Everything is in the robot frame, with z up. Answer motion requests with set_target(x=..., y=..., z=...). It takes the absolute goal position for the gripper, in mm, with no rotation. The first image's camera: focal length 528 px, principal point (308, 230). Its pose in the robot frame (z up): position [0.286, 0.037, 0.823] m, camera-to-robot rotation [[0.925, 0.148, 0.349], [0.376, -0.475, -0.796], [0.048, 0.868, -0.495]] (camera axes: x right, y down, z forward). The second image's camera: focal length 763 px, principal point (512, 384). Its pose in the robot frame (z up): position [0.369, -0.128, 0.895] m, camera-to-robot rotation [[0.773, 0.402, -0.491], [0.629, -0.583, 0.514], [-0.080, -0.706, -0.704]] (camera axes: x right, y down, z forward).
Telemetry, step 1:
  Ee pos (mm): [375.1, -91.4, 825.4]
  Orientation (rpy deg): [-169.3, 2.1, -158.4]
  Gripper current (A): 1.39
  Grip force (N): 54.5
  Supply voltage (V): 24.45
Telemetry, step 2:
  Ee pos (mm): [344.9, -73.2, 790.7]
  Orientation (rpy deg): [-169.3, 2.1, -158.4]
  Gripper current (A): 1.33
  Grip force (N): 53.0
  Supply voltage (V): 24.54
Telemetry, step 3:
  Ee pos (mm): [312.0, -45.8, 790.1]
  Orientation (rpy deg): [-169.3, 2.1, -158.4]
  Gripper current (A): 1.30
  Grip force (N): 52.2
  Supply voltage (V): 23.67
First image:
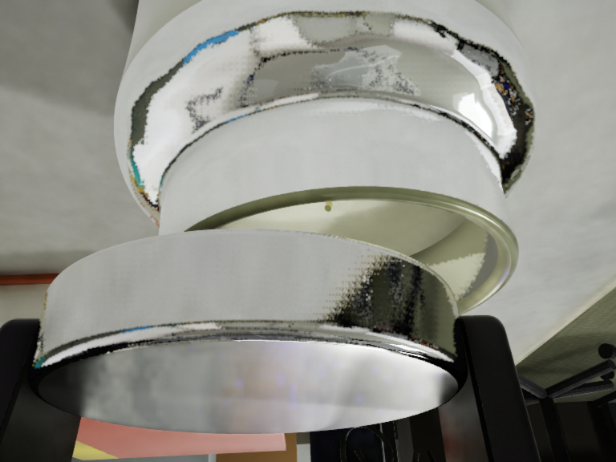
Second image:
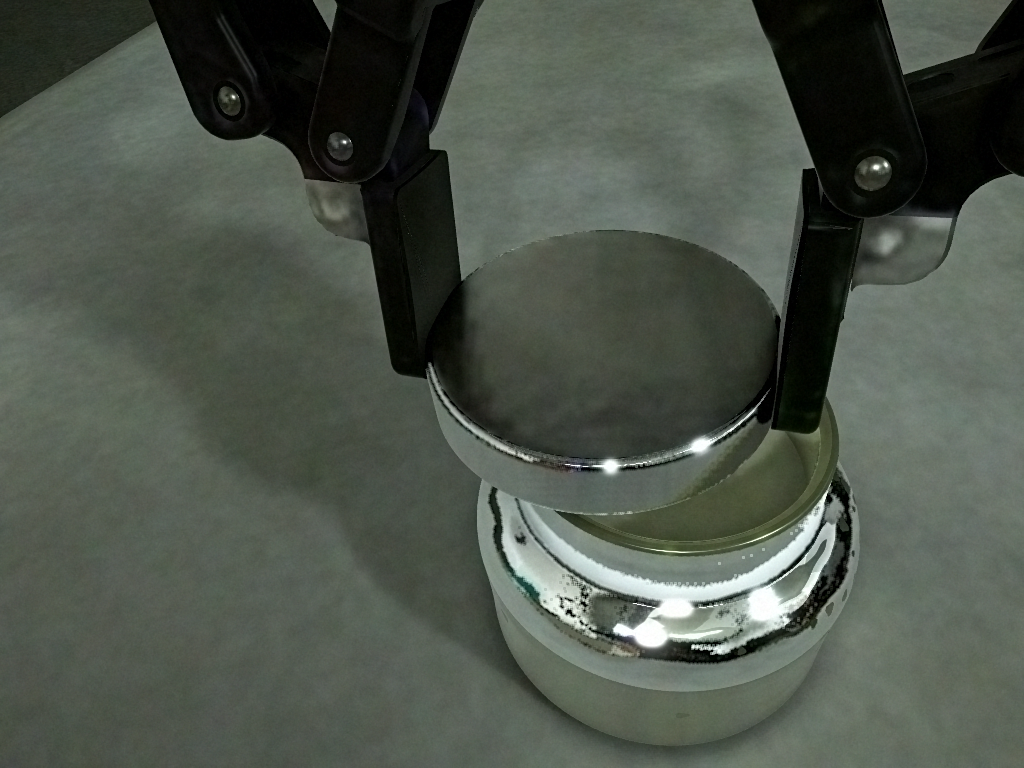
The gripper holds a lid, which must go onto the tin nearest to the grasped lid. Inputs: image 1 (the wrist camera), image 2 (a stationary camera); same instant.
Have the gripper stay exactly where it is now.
set_target(x=312.0, y=-45.8, z=790.1)

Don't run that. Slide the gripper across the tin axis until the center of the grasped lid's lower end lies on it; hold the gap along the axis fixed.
set_target(x=325.0, y=-42.0, z=790.1)
